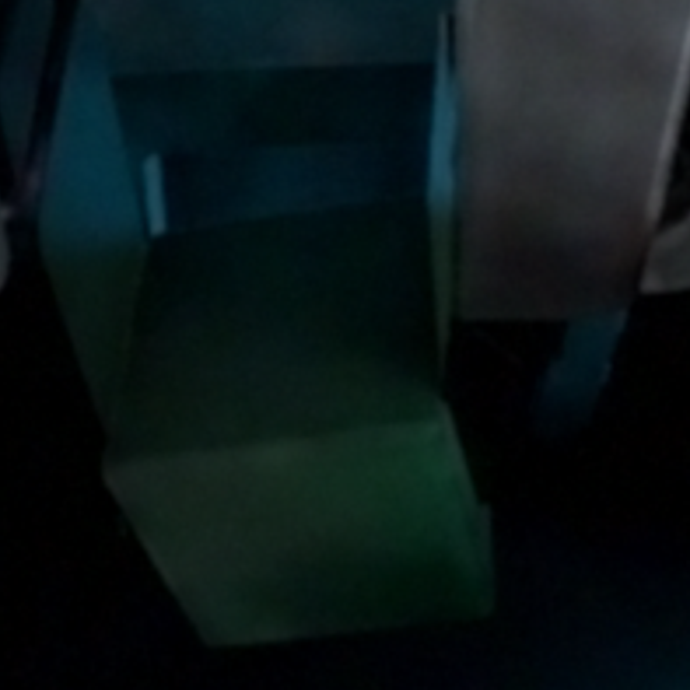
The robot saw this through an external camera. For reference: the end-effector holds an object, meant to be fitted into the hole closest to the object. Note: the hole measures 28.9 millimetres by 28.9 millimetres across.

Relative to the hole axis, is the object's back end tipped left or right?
Left

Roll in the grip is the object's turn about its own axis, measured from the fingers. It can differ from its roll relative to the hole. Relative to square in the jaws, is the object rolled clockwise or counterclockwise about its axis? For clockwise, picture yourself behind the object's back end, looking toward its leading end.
Counterclockwise

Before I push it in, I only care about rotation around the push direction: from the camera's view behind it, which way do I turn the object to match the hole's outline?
Clockwise

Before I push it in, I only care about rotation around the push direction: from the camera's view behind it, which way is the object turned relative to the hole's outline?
Counterclockwise

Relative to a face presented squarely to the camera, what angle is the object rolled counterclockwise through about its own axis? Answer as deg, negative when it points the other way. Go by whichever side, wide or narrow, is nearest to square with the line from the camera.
16

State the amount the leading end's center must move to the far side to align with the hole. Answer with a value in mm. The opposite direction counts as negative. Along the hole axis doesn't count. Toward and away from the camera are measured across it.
-1.7

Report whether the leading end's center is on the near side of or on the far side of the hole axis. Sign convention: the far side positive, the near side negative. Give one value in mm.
1.7

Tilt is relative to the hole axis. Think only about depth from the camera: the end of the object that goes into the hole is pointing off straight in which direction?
Away from the camera

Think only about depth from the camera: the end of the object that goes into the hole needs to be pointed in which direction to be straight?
Toward the camera

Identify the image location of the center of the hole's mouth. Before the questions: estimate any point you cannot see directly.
x=317, y=261

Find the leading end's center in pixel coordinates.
x=324, y=312

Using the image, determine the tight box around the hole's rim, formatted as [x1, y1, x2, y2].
[143, 139, 498, 370]

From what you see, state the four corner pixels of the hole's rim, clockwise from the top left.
x=143, y=154, x=498, y=139, x=460, y=349, x=167, y=370

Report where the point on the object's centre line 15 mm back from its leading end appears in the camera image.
x=314, y=446

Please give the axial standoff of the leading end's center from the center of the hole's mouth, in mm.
4.5

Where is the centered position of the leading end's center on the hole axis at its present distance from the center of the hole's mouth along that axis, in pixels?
x=320, y=301
